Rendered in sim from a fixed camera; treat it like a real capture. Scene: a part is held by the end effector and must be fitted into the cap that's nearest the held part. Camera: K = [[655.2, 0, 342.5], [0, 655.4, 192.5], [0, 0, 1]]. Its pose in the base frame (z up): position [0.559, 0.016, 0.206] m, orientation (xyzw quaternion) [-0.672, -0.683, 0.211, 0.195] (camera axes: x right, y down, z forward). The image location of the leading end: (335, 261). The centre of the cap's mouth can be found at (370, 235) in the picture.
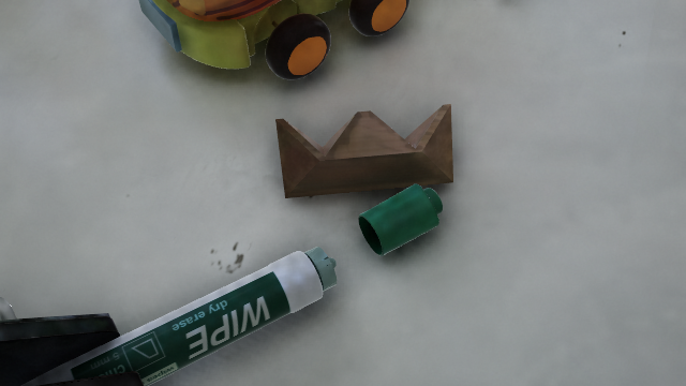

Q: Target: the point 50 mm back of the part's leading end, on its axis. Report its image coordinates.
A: (195, 330)

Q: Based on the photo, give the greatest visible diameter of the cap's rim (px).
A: 43 px

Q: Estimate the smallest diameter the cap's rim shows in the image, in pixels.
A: 12 px

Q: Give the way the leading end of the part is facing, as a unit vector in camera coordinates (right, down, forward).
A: [0.85, -0.39, 0.34]

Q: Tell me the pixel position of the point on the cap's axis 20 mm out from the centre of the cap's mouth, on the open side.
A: (320, 263)

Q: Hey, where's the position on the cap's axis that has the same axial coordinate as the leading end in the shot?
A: (330, 257)

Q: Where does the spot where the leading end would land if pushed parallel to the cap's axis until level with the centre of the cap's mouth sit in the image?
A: (376, 238)

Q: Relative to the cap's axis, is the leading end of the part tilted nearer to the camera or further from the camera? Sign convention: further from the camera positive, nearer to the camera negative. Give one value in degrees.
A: 4

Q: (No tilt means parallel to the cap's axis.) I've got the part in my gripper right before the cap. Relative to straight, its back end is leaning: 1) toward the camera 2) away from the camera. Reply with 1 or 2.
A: 1

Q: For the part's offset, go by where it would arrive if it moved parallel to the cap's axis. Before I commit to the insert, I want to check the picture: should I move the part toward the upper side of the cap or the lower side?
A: Move it toward the upper side in the picture.

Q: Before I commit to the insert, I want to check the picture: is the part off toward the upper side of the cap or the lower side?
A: It's off toward the lower side in the picture.

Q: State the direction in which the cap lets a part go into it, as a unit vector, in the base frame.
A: [-0.54, 0.84, 0.00]

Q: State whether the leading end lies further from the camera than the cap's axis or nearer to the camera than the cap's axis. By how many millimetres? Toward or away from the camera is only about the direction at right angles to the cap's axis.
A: Nearer, 4.2 mm

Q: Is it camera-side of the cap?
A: Yes.

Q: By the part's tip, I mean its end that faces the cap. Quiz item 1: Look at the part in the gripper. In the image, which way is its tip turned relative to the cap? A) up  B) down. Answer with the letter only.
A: B

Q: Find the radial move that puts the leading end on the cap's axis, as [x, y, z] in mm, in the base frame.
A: [-2.9, -1.9, -3.0]

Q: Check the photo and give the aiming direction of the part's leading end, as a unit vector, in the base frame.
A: [-0.53, 0.84, -0.09]

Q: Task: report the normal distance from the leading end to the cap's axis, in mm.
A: 4.6 mm
